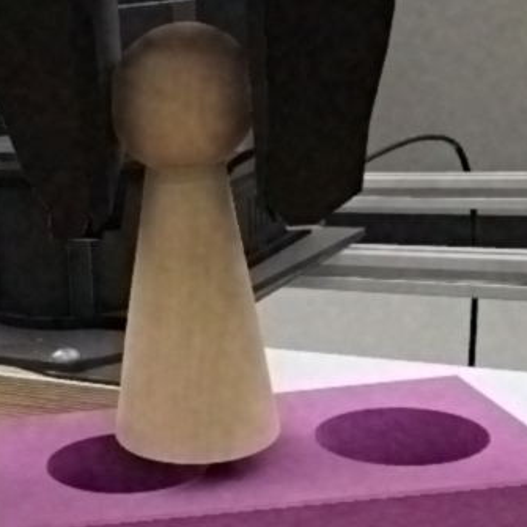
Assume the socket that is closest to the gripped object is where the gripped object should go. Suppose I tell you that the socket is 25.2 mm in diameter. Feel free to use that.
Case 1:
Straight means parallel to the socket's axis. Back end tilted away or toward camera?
toward
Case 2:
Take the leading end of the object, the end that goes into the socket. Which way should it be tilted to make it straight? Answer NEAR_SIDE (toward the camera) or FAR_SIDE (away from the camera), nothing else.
NEAR_SIDE
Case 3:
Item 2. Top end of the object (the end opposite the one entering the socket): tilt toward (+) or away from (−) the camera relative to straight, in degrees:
3°
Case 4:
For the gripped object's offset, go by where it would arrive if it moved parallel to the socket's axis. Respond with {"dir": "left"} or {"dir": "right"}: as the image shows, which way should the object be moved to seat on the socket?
{"dir": "left"}
